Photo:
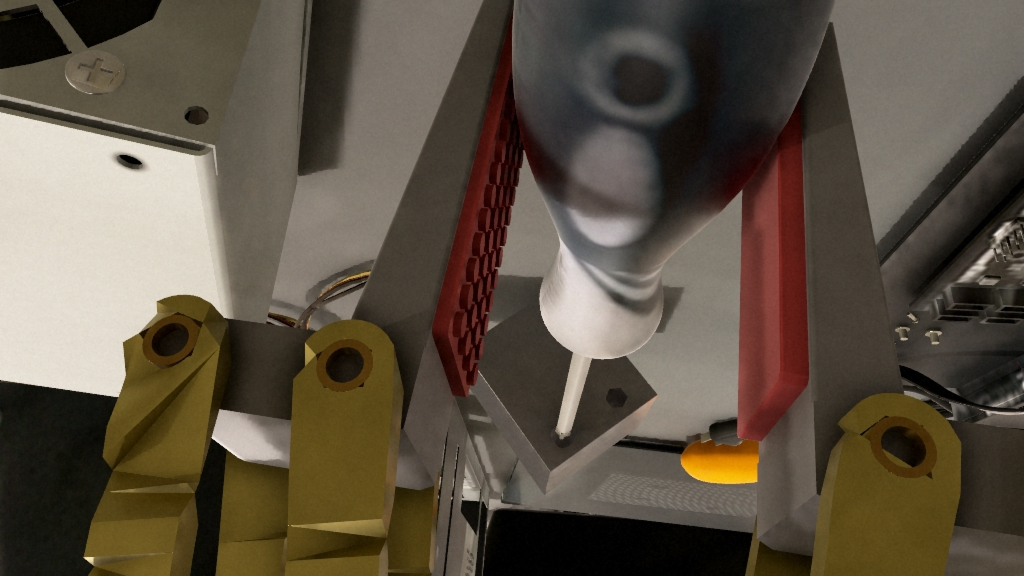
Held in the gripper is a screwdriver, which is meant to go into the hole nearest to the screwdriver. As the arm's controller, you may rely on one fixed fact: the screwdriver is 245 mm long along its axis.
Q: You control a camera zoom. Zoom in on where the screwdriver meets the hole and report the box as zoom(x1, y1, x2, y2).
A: zoom(510, 380, 610, 480)
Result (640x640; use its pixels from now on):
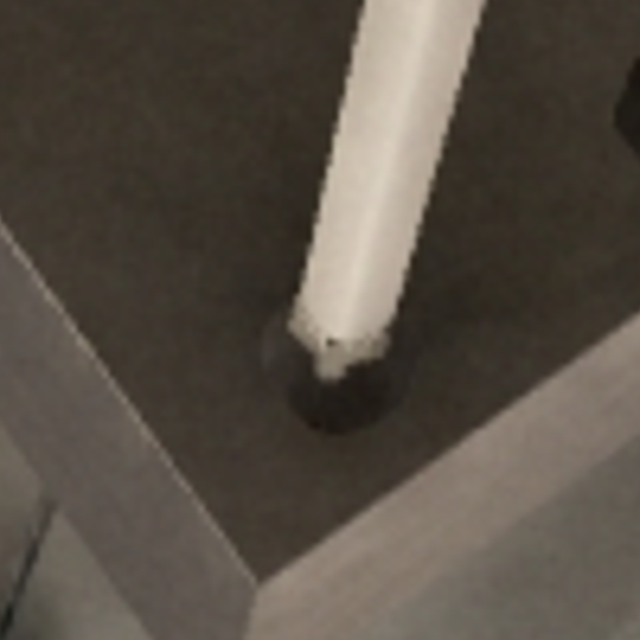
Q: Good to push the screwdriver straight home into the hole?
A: Yes. It's lined up and straight, so guide it straight in.
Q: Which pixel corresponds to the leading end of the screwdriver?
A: (333, 353)
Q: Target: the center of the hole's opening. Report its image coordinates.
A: (340, 355)
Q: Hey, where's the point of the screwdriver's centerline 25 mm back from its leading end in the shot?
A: (359, 242)
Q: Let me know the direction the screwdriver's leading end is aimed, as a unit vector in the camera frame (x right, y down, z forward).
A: [0.00, 0.44, 0.90]
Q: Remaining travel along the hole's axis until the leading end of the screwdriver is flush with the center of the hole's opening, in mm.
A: Unclear when looking along the axis: roughly 0 to 8 mm. A look from the side would settle it.
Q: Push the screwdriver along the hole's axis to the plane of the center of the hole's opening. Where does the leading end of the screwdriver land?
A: (332, 356)
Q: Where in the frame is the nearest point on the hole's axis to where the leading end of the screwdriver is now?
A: (341, 352)
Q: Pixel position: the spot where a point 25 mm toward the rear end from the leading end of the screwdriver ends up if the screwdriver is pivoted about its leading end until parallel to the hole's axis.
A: (362, 243)
